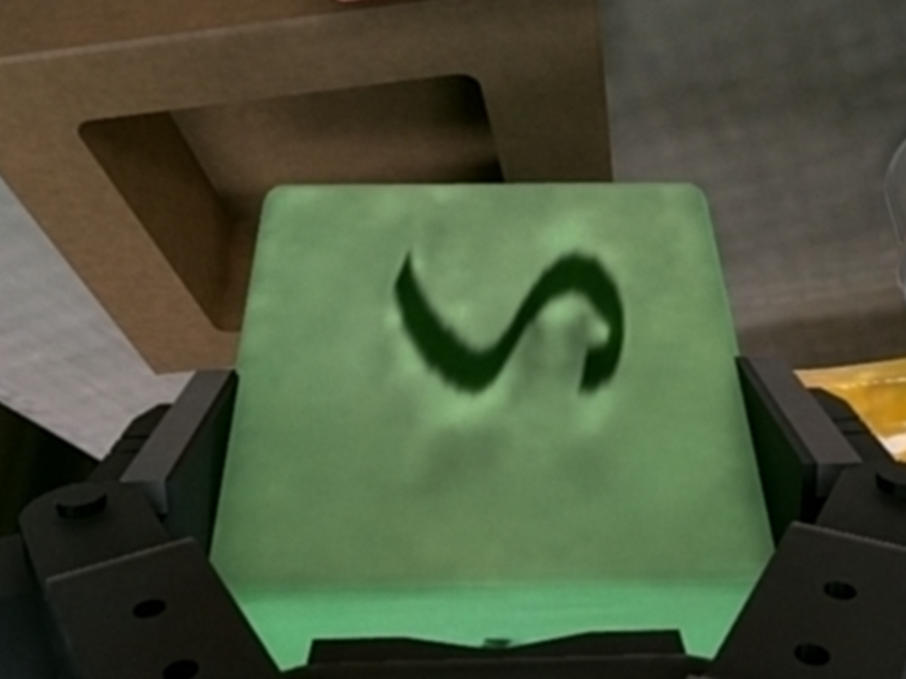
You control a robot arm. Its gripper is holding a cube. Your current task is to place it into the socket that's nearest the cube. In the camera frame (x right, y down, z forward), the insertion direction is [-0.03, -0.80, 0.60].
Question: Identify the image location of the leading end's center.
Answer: (489, 311)

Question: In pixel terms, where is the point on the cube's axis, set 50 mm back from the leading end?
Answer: (495, 567)

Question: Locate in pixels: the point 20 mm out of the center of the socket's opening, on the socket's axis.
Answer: (322, 305)

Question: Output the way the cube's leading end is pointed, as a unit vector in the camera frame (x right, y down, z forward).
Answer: [-0.02, -0.75, 0.67]

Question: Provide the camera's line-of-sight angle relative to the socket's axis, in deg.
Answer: 52°

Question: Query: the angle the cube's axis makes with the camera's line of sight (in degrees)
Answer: 52°

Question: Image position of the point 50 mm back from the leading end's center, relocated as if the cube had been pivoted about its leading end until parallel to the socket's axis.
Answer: (497, 577)

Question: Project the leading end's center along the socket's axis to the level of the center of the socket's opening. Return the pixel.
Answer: (485, 214)

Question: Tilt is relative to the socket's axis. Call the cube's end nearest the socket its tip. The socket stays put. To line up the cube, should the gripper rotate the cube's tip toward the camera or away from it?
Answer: Rotate the tip 5° toward the camera.

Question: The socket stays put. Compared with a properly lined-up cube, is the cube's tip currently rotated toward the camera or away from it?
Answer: The tip is rotated 5° away from the camera.

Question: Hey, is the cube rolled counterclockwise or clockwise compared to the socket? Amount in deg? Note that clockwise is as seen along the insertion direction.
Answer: Clockwise, 9°

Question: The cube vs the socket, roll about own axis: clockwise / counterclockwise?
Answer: Clockwise

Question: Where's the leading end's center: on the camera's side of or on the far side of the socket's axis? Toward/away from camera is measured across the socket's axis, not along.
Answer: Camera's side

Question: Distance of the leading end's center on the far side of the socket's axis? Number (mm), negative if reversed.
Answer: -3.7
